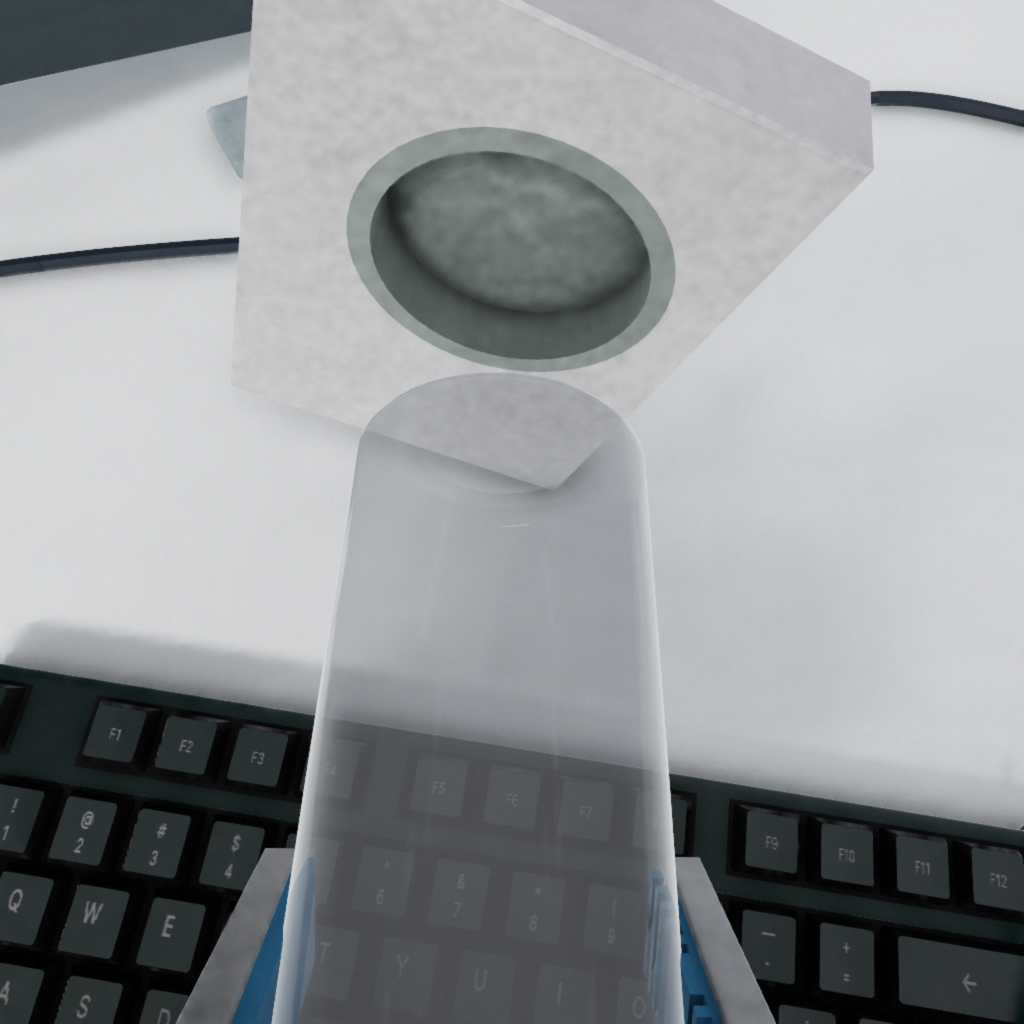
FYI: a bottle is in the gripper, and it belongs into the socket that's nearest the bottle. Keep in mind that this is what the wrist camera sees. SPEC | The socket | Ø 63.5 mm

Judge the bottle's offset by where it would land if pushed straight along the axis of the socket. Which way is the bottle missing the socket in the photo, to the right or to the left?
It's missing it to the right.
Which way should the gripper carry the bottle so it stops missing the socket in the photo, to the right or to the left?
It should carry it to the left.
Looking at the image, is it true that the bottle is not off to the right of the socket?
No
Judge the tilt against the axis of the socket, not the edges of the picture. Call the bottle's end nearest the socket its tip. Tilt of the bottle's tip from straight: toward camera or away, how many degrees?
Away, 5°
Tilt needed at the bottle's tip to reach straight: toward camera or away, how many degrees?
Toward, 5°
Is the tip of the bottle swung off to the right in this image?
No.
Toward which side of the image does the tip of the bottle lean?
Left
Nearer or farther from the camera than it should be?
farther
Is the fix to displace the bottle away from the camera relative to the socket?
No
